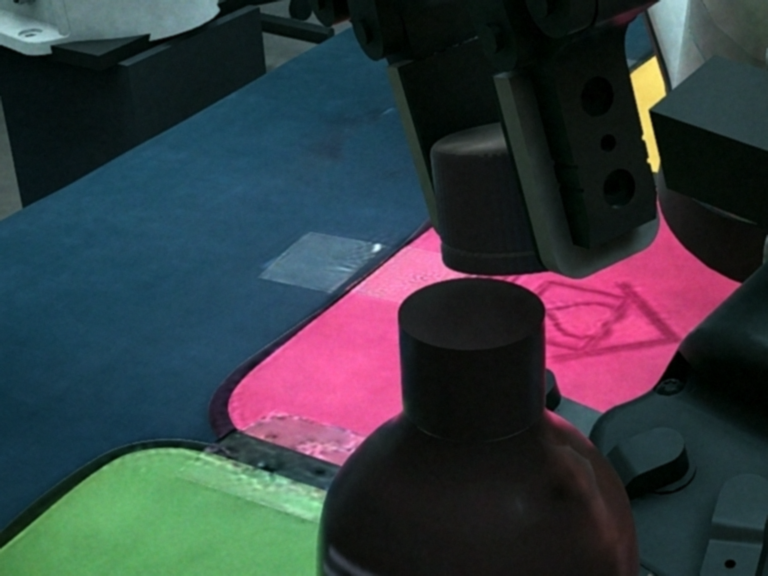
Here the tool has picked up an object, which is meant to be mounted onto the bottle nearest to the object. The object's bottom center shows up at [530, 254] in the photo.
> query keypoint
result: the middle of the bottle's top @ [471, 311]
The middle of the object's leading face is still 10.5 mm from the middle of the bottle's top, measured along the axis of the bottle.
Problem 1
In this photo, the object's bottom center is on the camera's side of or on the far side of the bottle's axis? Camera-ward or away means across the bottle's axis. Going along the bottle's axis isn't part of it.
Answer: Far side

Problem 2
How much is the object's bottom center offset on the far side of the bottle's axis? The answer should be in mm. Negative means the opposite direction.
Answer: 2.6

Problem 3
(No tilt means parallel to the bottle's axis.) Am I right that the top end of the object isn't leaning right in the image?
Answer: Yes
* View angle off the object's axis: 76°
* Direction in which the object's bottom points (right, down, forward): [0.14, 0.96, 0.26]
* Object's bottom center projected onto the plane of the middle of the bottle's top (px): [531, 303]

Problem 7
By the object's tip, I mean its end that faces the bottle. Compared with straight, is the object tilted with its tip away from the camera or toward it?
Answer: It's tilted with its tip toward the camera.
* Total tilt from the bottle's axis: 14°
